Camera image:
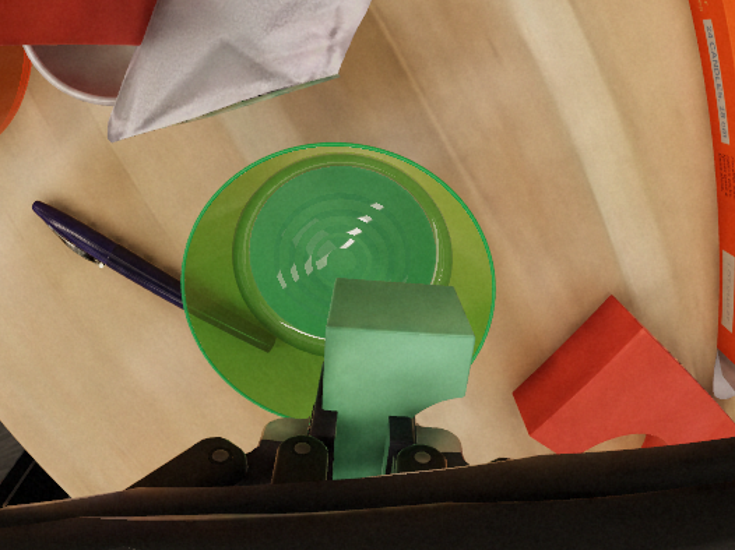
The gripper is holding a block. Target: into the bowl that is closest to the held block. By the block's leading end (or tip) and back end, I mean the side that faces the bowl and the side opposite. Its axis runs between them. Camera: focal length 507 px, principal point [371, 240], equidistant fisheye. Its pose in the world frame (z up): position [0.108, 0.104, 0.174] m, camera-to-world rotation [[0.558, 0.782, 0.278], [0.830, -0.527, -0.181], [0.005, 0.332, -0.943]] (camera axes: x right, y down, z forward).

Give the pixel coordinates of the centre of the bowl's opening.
[335, 304]
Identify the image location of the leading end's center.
[385, 382]
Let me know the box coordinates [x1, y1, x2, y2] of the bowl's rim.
[184, 146, 491, 426]
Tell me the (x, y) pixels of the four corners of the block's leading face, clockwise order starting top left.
[335, 276], [454, 285], [425, 466], [326, 461]
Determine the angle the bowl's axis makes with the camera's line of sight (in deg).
27°
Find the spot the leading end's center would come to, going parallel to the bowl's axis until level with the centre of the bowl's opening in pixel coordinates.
[383, 345]
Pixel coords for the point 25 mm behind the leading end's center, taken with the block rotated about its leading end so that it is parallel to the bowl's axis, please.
[387, 430]
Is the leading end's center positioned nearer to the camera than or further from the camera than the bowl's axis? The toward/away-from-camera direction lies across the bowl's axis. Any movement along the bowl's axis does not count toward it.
further
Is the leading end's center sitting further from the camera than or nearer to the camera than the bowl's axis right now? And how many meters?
further, 0.0167 m
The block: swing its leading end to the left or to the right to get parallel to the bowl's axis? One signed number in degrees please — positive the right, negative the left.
-1
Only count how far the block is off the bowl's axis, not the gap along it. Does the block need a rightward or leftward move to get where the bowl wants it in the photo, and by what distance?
Leftward, 18.3 mm
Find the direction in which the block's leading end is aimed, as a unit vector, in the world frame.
[0.06, -0.03, -1.00]
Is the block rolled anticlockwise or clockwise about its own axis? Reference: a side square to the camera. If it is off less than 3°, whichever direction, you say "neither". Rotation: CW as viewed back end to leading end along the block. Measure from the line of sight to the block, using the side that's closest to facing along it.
clockwise
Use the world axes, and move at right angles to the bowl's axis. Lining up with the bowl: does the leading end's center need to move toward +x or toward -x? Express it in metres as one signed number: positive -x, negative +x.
+0.0243
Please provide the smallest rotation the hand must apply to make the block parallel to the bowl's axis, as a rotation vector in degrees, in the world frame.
[2, 4, 0]
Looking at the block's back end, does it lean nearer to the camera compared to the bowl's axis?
yes
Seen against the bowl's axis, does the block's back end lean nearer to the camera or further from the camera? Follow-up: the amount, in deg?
nearer, 4°
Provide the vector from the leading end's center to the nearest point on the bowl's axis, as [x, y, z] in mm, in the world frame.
[-24.3, -5.0, 0.0]
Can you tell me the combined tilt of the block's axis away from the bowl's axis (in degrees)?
4°
